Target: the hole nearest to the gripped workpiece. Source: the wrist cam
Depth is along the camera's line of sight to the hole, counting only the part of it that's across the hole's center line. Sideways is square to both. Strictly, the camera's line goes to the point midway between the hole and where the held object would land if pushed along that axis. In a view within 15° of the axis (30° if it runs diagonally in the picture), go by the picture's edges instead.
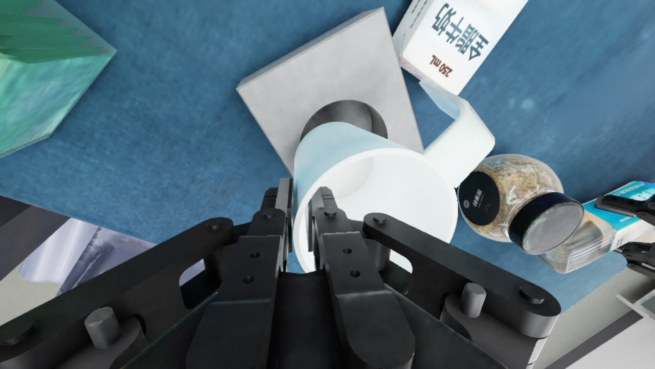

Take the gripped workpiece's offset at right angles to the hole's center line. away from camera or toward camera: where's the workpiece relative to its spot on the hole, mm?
away from camera, 5 mm
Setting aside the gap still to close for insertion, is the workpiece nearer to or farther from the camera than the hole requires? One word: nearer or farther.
farther
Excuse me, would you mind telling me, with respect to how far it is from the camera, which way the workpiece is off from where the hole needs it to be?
Too far from the camera
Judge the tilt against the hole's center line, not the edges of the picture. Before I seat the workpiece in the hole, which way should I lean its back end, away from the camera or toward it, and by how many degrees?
Away from the camera, by 6 degrees.
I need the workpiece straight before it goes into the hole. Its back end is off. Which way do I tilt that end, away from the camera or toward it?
Away from the camera.
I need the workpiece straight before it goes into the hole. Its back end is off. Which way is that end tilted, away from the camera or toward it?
Toward the camera.
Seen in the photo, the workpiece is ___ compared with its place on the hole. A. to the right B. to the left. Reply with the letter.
B
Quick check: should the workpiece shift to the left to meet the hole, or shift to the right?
It should shift to the right.
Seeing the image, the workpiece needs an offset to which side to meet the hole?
The right
